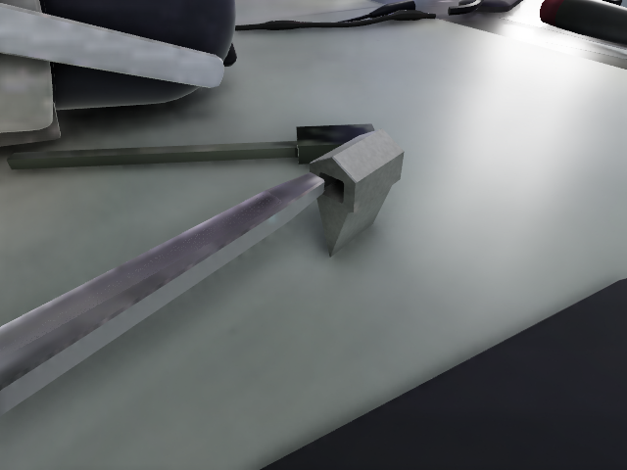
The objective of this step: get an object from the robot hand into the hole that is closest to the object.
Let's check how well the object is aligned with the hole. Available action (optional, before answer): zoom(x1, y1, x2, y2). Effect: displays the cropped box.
zoom(260, 130, 380, 250)
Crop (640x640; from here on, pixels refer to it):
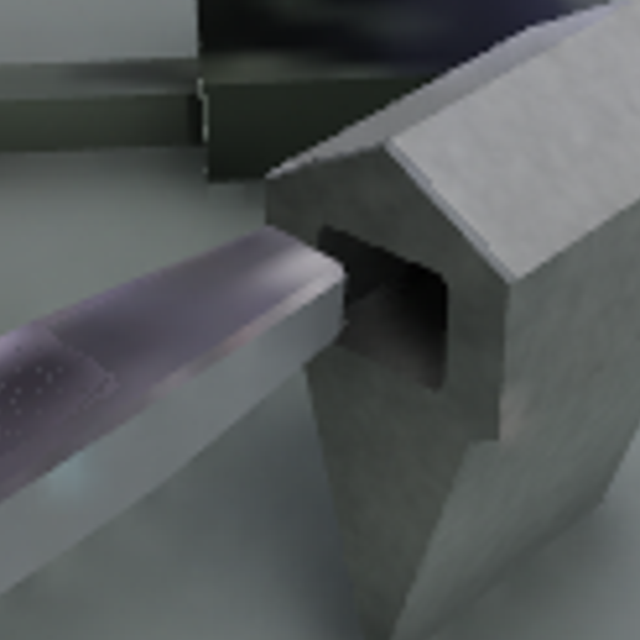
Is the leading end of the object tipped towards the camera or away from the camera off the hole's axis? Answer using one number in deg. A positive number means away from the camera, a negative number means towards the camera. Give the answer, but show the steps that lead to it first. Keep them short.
If it were straight, the object would be seen about 50° from end-on
It's seen about 50° from end-on
Its rear end leans 50 - 50 = 0°
=> 0
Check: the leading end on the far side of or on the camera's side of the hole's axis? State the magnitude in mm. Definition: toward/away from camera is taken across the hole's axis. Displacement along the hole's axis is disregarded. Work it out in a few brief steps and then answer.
Leading end at (301, 281), hole at (380, 307)
Gap along the axis ≈ 4.9 mm
Pushed straight in, it lands at (360, 245)
Its miss has a component of 14.9 px towards the camera
Scale that way ≈ 12.15 px/mm
Offset = 14.9 / 12.15 = 1.2 mm
=> 1.2 mm to the camera's side
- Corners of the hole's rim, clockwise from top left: (317, 220), (449, 277), (444, 395), (317, 335)
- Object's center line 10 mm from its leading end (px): (170, 359)
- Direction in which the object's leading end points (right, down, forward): [0.67, -0.47, 0.58]
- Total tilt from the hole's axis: 0 degrees
